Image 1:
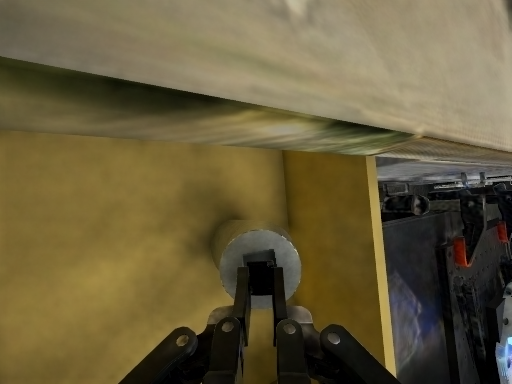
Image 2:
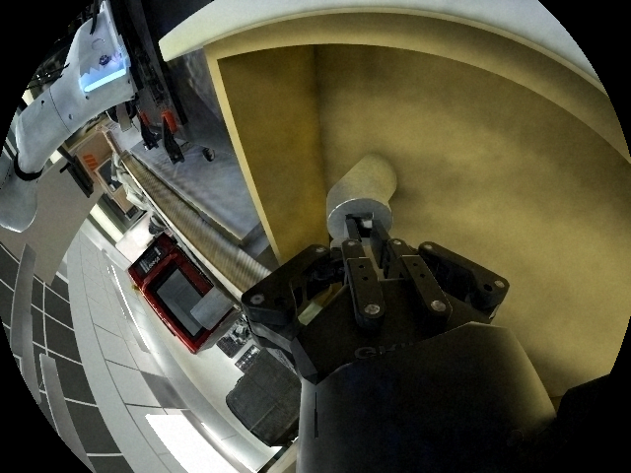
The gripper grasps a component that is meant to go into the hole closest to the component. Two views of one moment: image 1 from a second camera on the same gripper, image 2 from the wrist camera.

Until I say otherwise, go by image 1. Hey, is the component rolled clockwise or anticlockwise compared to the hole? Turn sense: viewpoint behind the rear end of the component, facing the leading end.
Clockwise
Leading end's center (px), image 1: (259, 275)
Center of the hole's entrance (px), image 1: (260, 270)
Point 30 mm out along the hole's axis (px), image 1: (259, 291)
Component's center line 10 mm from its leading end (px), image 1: (259, 283)
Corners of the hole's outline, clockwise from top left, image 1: (239, 254), (273, 248), (280, 286), (246, 291)
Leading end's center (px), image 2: (361, 227)
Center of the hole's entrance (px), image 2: (360, 225)
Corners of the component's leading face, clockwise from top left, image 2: (351, 216), (374, 216), (370, 237), (349, 236)
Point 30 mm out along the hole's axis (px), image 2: (365, 253)
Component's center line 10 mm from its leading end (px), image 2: (363, 235)
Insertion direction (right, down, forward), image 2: [0.02, -0.72, 0.69]
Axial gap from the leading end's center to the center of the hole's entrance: 4.1 mm
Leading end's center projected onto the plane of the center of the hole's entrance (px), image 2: (360, 223)
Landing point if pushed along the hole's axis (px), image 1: (260, 273)
